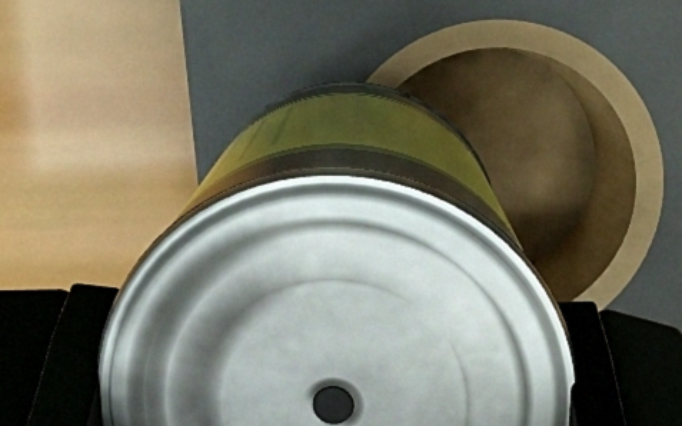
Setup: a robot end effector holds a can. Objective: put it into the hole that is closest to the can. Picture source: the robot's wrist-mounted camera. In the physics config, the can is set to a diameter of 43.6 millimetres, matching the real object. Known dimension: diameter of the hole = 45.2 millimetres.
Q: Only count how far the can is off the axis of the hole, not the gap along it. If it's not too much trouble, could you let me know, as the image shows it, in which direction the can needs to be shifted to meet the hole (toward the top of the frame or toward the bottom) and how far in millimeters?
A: Toward the top of the frame, 4 mm

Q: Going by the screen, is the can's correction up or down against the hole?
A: The correction is up on the screen.

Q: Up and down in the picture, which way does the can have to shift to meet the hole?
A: Up

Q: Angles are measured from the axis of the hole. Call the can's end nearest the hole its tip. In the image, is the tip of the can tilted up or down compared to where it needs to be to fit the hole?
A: up

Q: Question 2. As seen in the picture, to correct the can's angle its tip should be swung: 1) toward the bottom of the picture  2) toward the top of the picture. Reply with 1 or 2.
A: 1

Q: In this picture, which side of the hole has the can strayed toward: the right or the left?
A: It has strayed toward the left.

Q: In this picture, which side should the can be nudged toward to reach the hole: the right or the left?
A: It should be nudged toward the right.
